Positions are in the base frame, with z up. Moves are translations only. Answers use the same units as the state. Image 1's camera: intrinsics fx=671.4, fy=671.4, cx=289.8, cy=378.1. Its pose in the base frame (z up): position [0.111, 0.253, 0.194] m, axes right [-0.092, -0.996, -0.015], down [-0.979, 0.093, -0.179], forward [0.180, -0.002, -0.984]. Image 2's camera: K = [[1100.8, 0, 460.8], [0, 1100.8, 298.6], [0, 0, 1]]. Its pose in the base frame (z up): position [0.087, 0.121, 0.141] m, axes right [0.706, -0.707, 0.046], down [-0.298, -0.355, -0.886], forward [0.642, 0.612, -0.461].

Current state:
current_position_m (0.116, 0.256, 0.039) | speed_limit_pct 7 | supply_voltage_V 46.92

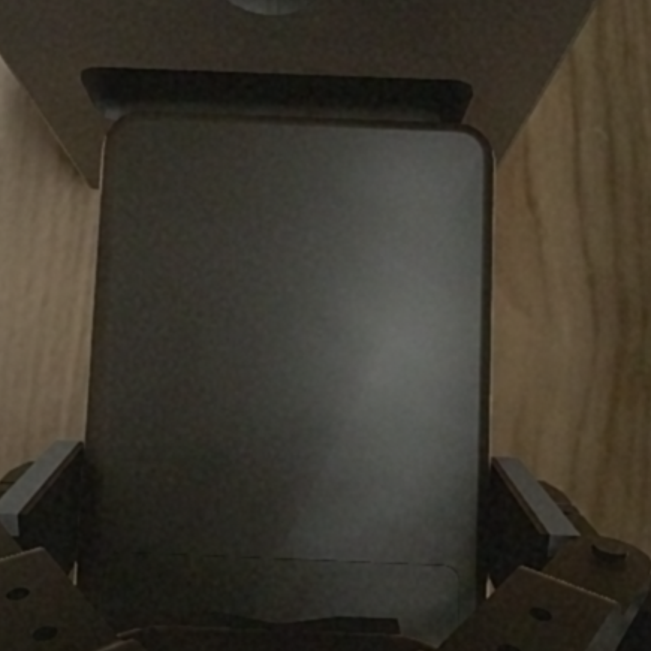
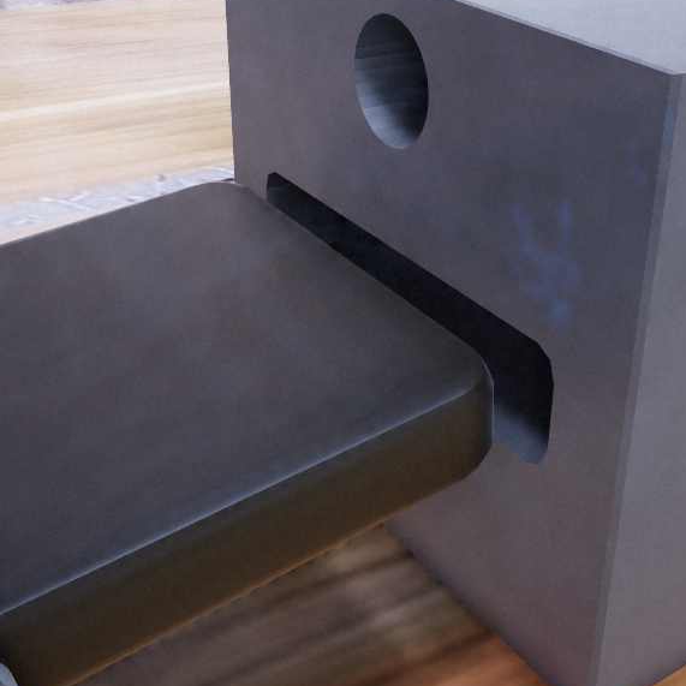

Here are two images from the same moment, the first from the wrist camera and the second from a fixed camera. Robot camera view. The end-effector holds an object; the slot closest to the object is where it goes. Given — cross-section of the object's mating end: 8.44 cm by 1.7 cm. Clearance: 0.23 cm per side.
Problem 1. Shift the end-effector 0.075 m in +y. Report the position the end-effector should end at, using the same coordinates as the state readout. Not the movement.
(0.116, 0.331, 0.039)
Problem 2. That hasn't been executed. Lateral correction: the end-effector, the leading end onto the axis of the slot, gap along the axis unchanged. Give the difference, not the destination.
(0.001, 0.006, -0.007)
